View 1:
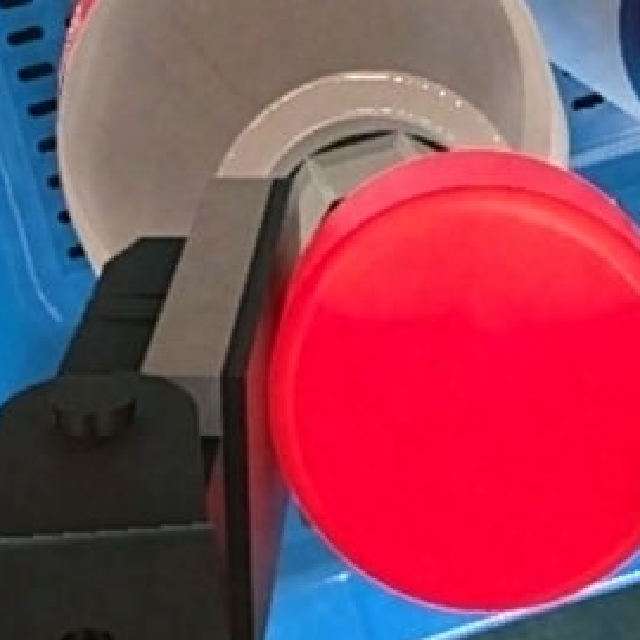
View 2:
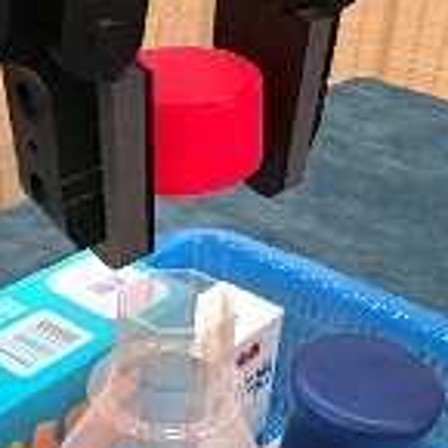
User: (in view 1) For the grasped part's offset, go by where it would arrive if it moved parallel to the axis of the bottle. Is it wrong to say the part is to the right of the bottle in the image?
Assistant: No
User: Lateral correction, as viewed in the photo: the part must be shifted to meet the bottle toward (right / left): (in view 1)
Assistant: Left
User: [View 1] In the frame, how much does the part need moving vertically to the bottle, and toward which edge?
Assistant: 4.0 mm, toward the bottom edge
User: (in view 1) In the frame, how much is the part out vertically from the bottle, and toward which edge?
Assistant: 4.0 mm, toward the top edge
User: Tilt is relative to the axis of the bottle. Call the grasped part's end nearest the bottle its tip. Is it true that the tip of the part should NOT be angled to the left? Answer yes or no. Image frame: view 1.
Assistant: no
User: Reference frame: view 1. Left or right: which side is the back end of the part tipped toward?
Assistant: Left
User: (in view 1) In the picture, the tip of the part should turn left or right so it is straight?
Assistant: left
